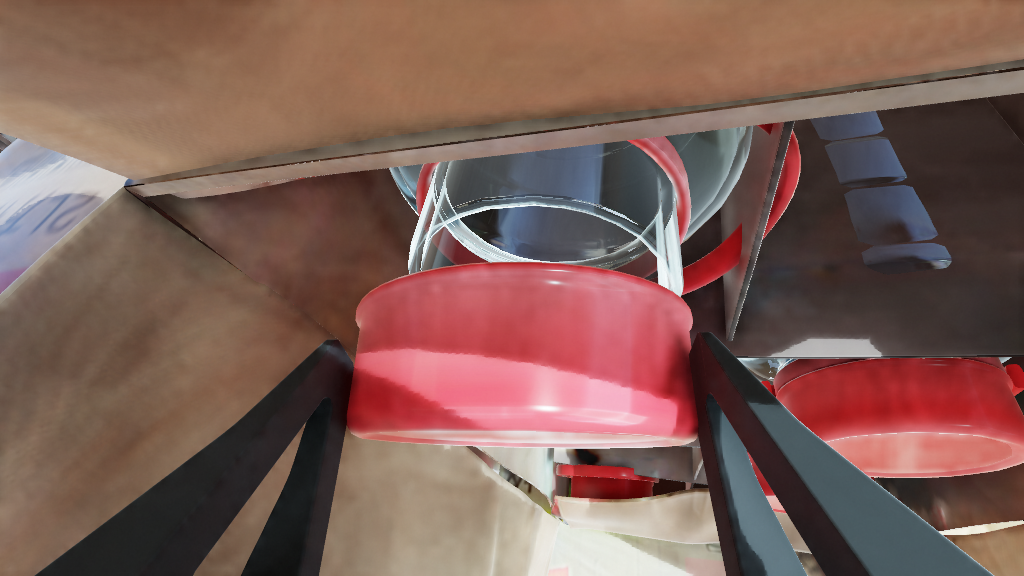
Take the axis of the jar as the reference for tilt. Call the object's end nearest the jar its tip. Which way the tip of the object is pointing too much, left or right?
It points too much to the left.

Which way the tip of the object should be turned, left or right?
It should be turned to the right.

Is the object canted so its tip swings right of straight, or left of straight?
Left

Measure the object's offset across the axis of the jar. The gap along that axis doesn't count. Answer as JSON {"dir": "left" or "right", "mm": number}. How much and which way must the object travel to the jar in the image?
{"dir": "right", "mm": 4.7}

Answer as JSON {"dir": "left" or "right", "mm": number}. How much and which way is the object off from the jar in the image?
{"dir": "left", "mm": 4.7}

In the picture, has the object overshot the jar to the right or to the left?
It has overshot to the left.

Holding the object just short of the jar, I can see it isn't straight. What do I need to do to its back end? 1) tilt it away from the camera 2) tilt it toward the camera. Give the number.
2

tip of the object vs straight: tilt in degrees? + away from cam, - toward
-11°
